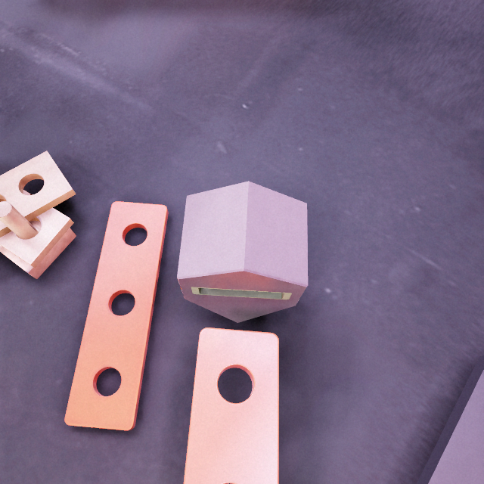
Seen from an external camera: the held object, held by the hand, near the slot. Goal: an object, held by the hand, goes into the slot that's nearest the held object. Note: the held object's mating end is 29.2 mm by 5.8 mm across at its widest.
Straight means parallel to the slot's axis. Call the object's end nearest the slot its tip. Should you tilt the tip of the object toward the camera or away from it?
toward
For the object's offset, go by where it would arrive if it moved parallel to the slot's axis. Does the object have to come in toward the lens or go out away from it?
in
